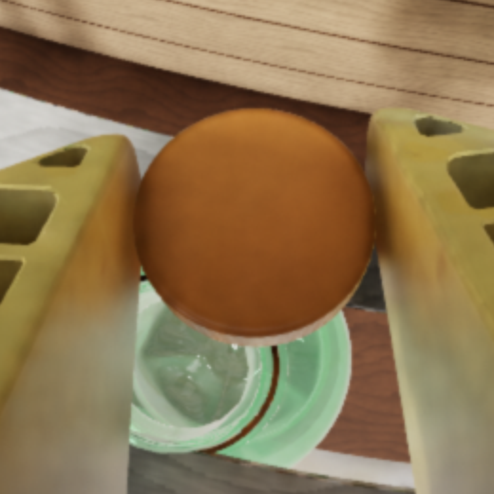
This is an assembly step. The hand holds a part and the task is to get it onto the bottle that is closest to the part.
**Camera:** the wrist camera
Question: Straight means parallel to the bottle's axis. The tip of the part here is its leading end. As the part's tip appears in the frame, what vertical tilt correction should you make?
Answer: Tip tilted up
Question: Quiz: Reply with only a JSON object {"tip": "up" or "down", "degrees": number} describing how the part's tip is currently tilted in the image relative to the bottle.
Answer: {"tip": "down", "degrees": 5}
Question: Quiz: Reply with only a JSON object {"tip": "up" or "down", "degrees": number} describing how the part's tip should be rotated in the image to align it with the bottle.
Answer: {"tip": "up", "degrees": 5}
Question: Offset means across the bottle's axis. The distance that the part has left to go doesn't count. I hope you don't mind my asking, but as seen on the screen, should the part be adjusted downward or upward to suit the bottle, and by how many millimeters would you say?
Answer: Downward, 18 mm
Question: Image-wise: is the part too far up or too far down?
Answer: Too far up
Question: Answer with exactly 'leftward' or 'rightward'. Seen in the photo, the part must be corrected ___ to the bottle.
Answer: leftward
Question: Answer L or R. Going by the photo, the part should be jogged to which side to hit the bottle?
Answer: L
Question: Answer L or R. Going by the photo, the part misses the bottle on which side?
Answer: R
